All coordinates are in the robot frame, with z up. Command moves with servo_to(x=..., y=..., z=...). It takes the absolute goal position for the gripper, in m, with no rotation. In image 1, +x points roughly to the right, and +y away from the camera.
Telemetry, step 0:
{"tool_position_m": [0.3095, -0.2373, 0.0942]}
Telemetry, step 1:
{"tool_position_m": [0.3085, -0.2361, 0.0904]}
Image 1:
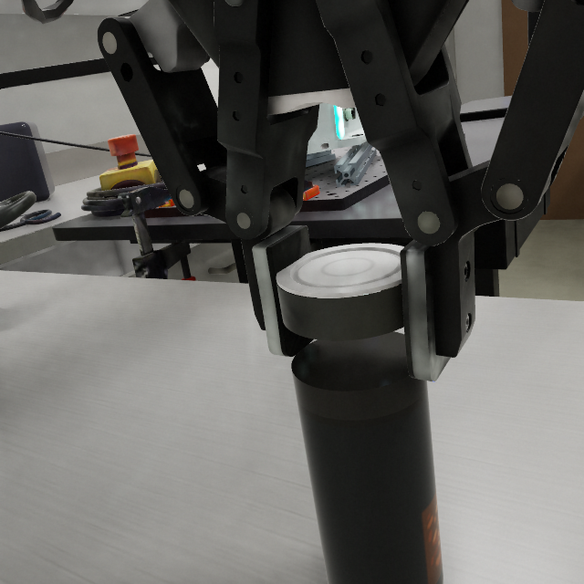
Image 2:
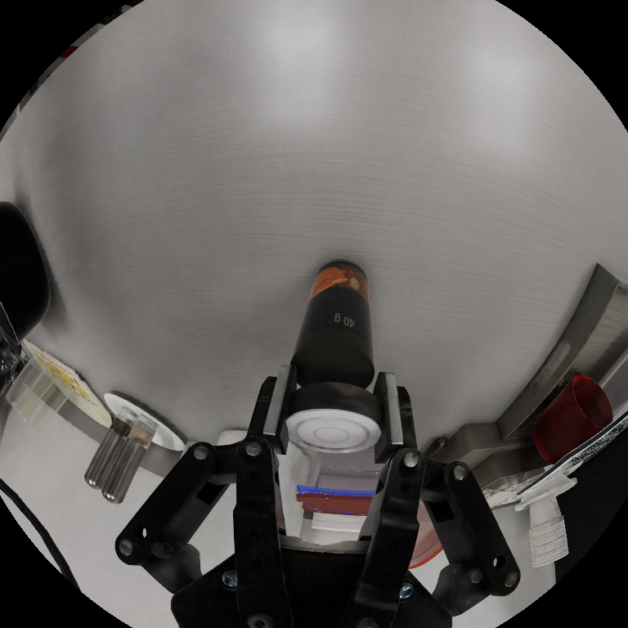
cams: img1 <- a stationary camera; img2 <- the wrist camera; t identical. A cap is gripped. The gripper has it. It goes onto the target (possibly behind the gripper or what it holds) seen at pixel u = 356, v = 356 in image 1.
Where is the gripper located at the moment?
[0.3085, -0.2361, 0.0904]
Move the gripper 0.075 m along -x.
servo_to(x=0.2335, y=-0.2361, z=0.0904)
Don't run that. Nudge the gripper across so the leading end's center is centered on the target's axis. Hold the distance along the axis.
servo_to(x=0.3080, y=-0.2315, z=0.0904)
